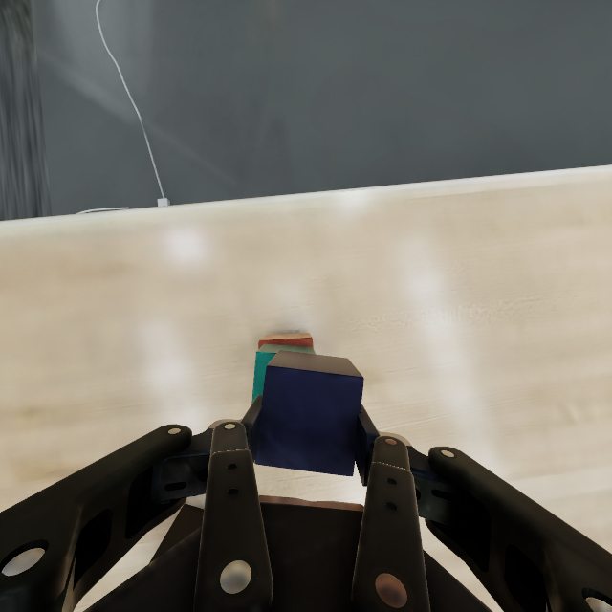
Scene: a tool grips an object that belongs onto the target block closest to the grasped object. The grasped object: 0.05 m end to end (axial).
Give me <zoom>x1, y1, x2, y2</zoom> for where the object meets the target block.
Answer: <zoom>210, 260, 420, 470</zoom>
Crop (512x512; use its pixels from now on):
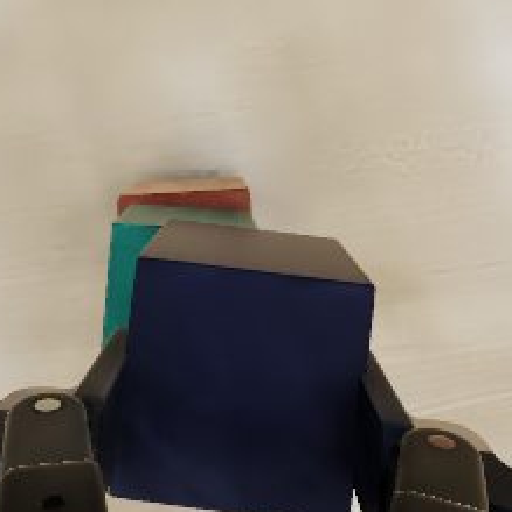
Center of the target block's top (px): (183, 303)
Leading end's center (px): (242, 313)
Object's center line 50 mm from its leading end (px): (243, 390)
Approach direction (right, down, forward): [-0.05, 0.03, 1.00]
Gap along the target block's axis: 4.0 mm
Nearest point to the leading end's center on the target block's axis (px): (183, 307)
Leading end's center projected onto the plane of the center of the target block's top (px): (241, 309)
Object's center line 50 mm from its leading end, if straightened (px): (257, 389)
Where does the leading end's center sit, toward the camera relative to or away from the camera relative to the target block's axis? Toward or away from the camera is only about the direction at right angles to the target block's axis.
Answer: Away
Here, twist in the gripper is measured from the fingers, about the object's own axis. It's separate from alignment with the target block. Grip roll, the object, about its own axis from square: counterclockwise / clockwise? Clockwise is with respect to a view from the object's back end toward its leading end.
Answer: Clockwise
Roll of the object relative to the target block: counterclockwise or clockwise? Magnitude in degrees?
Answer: Clockwise, 3°
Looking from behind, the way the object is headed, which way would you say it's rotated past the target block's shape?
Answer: Clockwise.
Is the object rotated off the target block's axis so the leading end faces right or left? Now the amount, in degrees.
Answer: Right, 3°
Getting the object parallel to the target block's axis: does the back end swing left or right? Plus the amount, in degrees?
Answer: Right, 3°
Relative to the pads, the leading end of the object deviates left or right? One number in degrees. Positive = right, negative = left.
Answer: 0
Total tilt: 3°
